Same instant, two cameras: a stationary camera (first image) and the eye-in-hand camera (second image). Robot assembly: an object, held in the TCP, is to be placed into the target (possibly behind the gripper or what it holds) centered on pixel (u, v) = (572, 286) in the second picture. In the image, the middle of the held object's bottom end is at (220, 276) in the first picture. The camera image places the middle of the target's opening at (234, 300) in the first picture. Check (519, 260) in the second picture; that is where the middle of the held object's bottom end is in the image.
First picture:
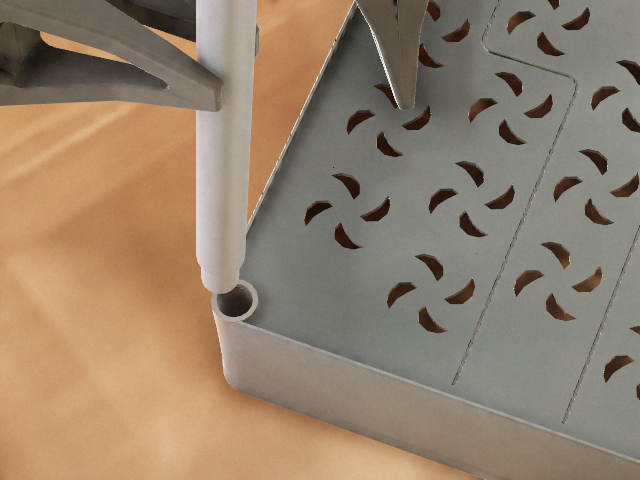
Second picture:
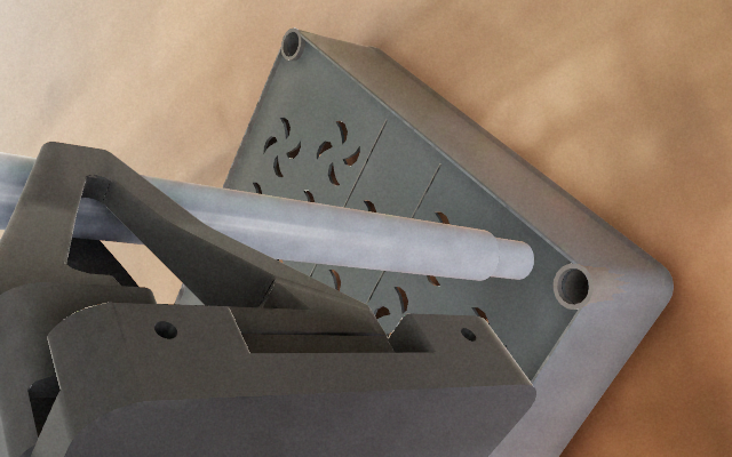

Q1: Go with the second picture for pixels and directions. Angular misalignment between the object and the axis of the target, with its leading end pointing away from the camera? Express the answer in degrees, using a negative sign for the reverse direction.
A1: -6
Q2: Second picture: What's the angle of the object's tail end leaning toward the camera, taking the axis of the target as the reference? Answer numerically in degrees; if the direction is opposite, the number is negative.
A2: -6
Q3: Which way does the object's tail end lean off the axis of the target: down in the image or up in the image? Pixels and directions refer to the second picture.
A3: Up
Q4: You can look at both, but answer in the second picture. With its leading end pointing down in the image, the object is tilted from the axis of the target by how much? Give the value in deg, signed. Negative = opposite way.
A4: +4
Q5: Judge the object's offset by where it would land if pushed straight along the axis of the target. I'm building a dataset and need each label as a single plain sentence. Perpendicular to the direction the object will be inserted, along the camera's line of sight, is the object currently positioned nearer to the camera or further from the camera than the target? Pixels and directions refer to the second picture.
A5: It is positioned nearer to the camera.
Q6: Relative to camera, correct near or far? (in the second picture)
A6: Far
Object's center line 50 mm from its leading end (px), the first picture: (221, 212)
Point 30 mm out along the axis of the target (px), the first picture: (225, 261)
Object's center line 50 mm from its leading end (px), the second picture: (402, 245)
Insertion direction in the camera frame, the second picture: [0.72, 0.04, 0.69]
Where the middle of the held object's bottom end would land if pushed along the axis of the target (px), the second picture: (580, 262)
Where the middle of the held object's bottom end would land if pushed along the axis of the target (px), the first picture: (231, 324)
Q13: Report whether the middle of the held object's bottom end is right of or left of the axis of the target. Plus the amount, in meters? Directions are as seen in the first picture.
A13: Left, 0.003 m
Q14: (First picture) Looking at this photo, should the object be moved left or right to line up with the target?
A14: It should be moved right.
